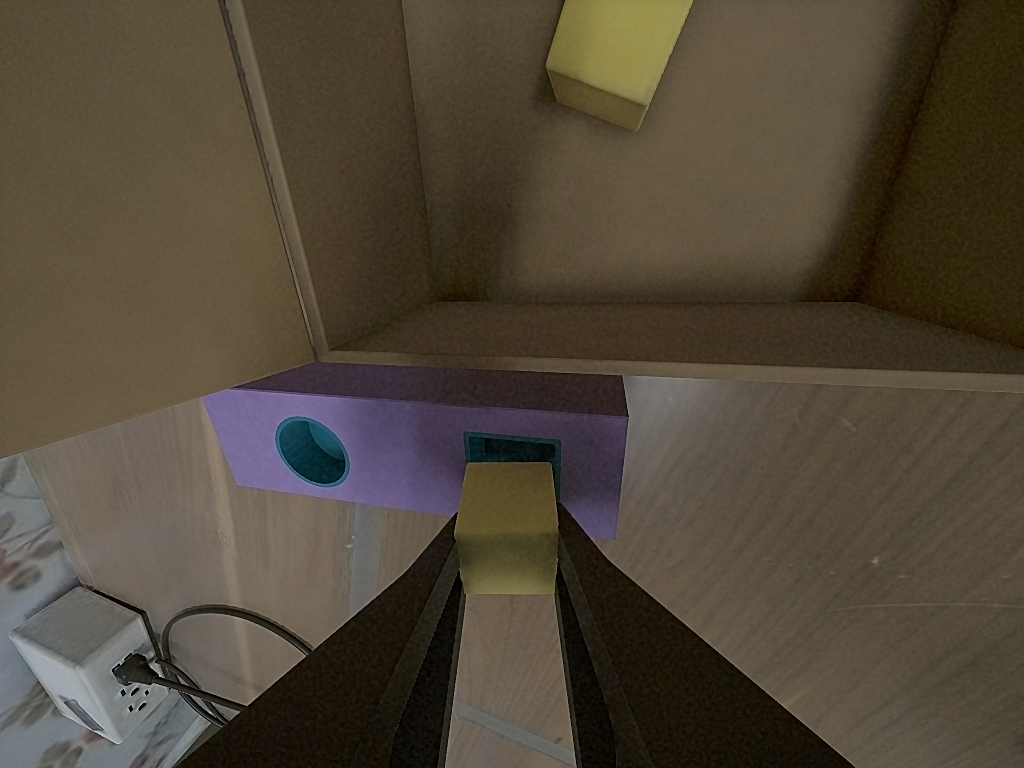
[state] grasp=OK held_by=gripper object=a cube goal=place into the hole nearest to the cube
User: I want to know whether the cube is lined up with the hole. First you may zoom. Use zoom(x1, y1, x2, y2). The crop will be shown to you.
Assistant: zoom(400, 410, 600, 610)
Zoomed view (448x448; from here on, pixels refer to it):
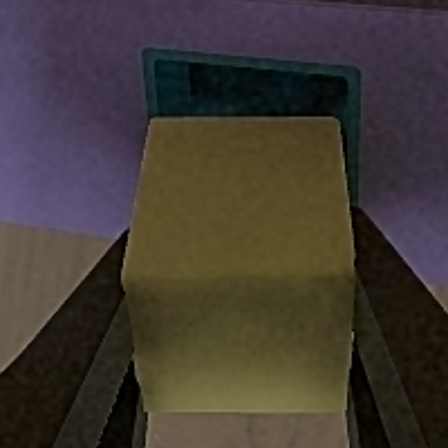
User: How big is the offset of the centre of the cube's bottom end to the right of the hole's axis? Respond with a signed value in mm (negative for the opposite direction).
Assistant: 0.9
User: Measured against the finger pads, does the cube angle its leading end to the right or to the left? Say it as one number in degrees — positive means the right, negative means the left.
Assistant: 1
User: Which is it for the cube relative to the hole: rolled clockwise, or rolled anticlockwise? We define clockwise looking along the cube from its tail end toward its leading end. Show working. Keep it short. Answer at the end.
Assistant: Across its leading end, its midline runs from [156, 183] to [336, 183]
Matched to the hole, that would run from [156, 185] to [336, 181]
So it's rolled about 2° clockwise
Final answer: clockwise
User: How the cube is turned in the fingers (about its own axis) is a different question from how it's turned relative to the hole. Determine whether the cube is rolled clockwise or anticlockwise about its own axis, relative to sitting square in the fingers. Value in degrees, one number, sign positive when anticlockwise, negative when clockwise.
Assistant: 0
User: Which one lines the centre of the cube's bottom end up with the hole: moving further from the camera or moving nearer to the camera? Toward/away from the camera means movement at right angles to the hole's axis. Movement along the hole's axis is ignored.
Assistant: nearer
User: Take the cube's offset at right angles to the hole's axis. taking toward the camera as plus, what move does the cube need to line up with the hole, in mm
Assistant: +2.1 mm
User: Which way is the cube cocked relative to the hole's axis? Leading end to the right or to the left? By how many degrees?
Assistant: left, 13 degrees
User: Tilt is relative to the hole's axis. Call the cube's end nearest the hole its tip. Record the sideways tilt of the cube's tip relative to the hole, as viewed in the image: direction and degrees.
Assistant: Left, 13°
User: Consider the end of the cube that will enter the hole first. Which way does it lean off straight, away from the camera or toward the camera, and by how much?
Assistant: Toward the camera, 3°
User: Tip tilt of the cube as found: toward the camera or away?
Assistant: As found, the tip is tilted 3° toward the camera.
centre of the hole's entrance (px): [251, 149]
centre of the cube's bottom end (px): [246, 183]
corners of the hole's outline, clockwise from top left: [153, 58], [348, 76], [345, 236], [167, 212]
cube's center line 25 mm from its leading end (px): [241, 346]
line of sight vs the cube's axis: 46 degrees
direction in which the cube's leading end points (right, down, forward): [0.02, -0.49, 0.87]
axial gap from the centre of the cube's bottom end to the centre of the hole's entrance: 4.8 mm
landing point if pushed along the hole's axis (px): [253, 161]
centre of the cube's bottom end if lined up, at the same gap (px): [244, 170]
